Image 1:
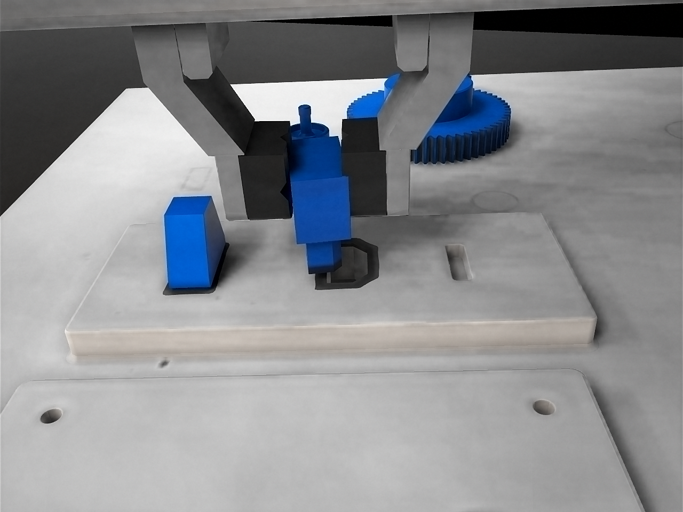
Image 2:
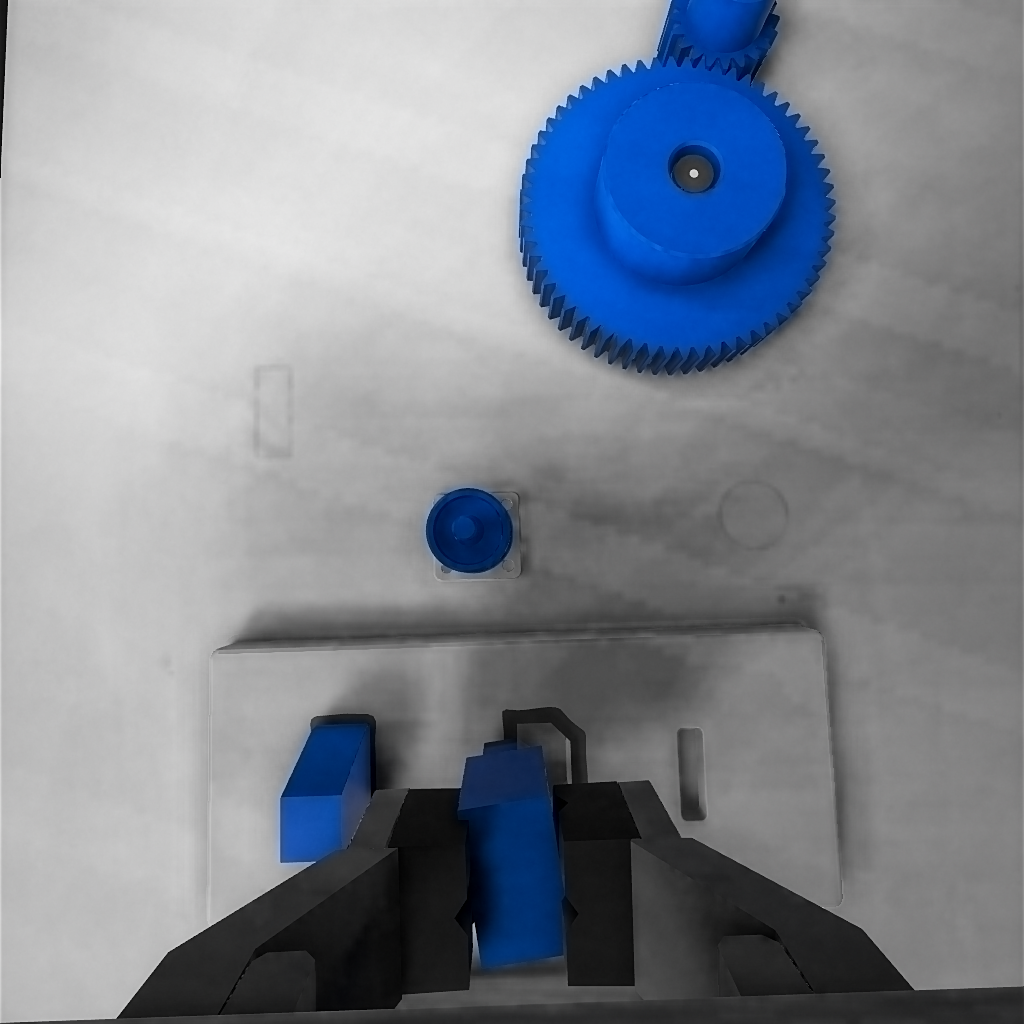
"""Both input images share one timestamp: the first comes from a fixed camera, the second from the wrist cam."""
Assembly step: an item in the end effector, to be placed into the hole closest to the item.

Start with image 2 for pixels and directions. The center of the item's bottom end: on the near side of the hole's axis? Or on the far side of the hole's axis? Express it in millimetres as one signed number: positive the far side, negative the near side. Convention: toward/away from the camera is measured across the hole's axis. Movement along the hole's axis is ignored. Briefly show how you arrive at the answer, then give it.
Image 2: leading end at (513, 785), hole at (545, 774)
Image 1: leading end at (322, 253), hole at (347, 262)
Let g be the gap along the axis, d the offset away from image 2's camera, and s the offset to the right in image 2
s ≈ -5.9 mm
In image 2 it looks 0.8 mm out along the axis: 0.37 g + 0.93 d + 0.07 s = 0.8
In image 1 it looks 2.5 mm out along the axis: 0.85 g - 0.52 d + 0.01 s = 2.5
Solving: g = 3.1 mm, d = 0.1 mm
Final answer: 0.1

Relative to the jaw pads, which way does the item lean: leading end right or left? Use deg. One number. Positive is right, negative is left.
0

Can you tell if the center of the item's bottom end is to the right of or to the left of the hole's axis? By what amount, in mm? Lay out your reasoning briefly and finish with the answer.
Leading end at (513, 785), hole at (545, 774)
Gap along the axis ≈ 3.1 mm
Pushed straight in, it lands at (513, 777)
Its miss has a component of 32.0 px left
Scale that way ≈ 5.4 px/mm
Offset = 32.0 / 5.4 = 5.9 mm
Final answer: left, 5.9 mm

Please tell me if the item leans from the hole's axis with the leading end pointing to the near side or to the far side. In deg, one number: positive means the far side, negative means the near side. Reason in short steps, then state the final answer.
Leading end at (513, 785)
20 mm back along its center line: (514, 854)
If it were straight, that would be at (514, 845)
The difference has a component of 9.0 px to the far side
At about 7.33 px/mm, that's 9.0 / 7.33 = 1.2 mm
Its back end leans asin(1.2 / 20) = 3° that way, so its leading end points to the near side
Final answer: -3
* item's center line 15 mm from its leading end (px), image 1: (318, 200)
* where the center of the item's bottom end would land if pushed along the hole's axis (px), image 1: (323, 263)

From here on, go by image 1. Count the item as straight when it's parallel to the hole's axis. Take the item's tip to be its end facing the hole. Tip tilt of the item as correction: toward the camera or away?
As correction, the tip should be tilted 4° toward the camera.
